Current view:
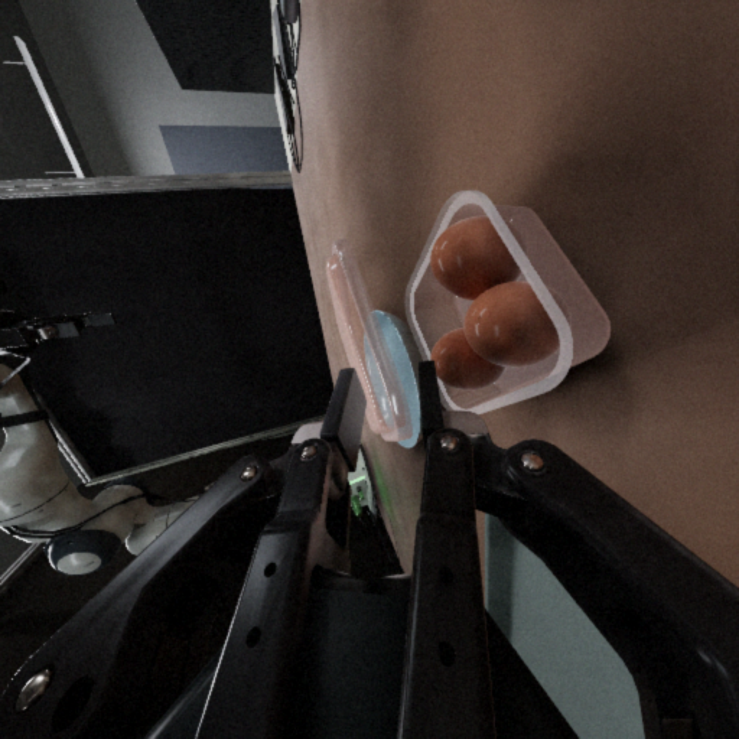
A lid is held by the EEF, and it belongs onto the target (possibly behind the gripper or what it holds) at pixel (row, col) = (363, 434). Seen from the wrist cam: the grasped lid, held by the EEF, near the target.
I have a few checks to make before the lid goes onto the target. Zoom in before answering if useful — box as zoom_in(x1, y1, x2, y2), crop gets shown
zoom_in(210, 160, 510, 460)
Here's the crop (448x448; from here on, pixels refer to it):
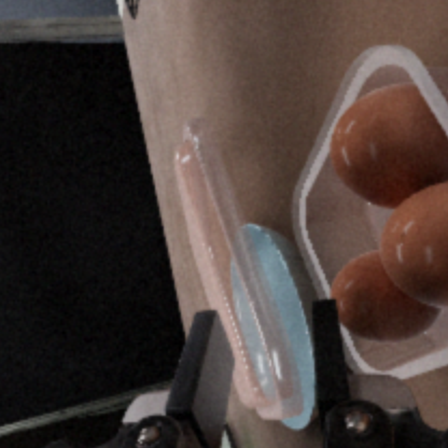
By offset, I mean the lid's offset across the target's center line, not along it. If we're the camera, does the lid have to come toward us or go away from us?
toward us
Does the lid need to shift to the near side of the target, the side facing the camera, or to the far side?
near
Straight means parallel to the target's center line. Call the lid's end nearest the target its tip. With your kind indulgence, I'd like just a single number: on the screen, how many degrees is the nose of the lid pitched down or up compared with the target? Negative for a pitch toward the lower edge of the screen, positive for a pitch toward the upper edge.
+4°
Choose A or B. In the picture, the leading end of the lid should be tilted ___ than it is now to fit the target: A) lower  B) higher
A
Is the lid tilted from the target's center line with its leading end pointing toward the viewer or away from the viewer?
Toward
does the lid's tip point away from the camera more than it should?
no
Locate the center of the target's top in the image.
[336, 303]
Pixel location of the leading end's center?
[241, 288]
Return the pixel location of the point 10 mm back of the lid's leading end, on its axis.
[217, 295]
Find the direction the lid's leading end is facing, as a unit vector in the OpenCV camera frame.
[0.95, -0.29, 0.11]
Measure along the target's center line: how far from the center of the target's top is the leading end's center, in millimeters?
35 mm
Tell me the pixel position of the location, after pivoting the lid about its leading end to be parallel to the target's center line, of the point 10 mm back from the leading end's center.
[217, 294]
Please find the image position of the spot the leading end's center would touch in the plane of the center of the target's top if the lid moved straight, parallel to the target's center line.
[318, 271]
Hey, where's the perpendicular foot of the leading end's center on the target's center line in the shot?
[255, 324]
